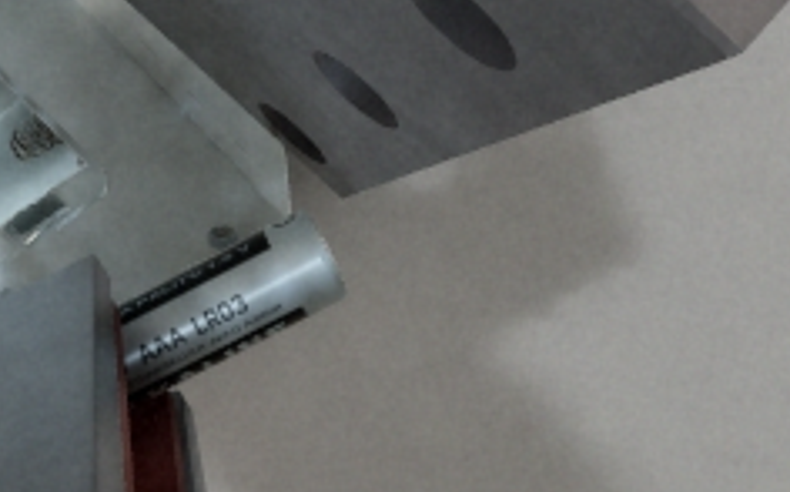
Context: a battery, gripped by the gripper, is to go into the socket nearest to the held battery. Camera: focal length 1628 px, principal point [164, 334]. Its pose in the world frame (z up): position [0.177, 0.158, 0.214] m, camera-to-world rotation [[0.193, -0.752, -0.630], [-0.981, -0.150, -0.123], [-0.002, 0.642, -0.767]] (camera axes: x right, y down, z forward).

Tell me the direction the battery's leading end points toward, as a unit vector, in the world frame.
[0.59, -0.78, -0.20]
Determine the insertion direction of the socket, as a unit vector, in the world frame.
[0.66, -0.55, -0.51]
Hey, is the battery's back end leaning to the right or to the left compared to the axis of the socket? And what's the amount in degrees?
21° left
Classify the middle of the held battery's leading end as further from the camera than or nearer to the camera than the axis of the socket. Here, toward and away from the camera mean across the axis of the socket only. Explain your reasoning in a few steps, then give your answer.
Leading end at [329, 249], socket at [355, 90]
Gap along the axis ≈ 12.3 mm
Pushed straight in, it lands at [409, 160]
Its miss has a component of 15.8 px further from the camera
Scale that way ≈ 2.27 px/mm
Offset = 15.8 / 2.27 = 7.0 mm
Answer: further
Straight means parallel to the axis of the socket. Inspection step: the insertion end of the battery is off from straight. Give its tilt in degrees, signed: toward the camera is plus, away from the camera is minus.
10°
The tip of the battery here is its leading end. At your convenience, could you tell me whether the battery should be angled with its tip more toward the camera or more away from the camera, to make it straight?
Away
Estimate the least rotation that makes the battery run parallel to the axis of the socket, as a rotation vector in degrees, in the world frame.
[17, 10, 11]
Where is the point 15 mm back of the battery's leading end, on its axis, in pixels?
[199, 317]
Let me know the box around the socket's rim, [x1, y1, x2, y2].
[312, 51, 397, 128]
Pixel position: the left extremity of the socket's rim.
[312, 52]
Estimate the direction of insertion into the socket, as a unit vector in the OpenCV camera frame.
[0.67, -0.74, 0.04]
